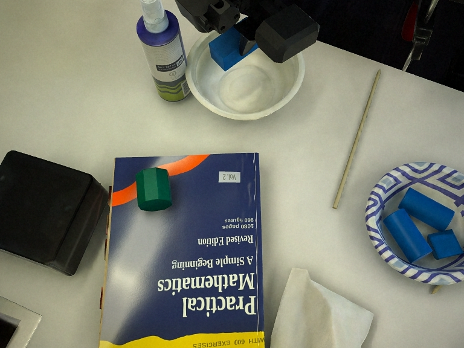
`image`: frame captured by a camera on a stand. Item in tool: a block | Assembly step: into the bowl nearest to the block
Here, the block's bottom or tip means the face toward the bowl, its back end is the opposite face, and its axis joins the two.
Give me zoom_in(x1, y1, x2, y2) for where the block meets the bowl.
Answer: zoom_in(110, 0, 320, 210)
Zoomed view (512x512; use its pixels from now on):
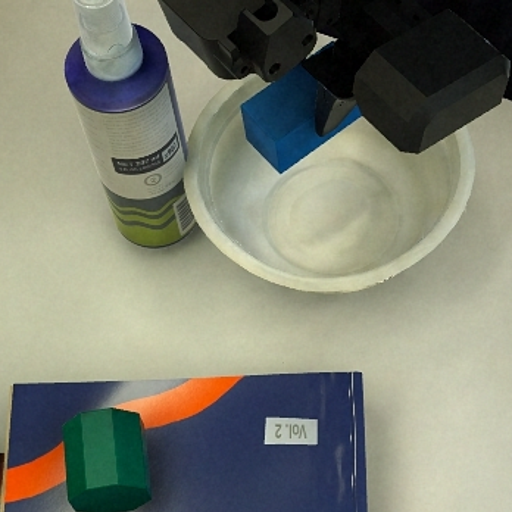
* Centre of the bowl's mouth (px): [327, 162]
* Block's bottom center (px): [308, 125]
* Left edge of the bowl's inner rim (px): [197, 172]
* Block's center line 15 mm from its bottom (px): [306, 107]
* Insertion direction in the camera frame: [0.06, 0.39, 0.92]
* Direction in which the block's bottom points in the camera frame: [0.07, 0.37, 0.92]
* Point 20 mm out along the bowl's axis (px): [326, 140]
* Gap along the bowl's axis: 25 mm
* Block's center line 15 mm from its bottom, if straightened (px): [306, 107]
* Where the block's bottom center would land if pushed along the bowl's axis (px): [310, 152]
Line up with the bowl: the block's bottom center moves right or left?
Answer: Right
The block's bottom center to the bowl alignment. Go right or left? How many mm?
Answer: 9 mm right
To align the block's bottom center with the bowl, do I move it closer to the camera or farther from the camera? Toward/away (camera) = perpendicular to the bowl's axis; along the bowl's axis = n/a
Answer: Closer
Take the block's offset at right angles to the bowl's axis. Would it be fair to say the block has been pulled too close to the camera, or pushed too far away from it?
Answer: pushed
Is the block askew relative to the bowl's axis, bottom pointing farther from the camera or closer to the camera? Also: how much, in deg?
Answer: 1 degree farther
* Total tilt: 1 degree
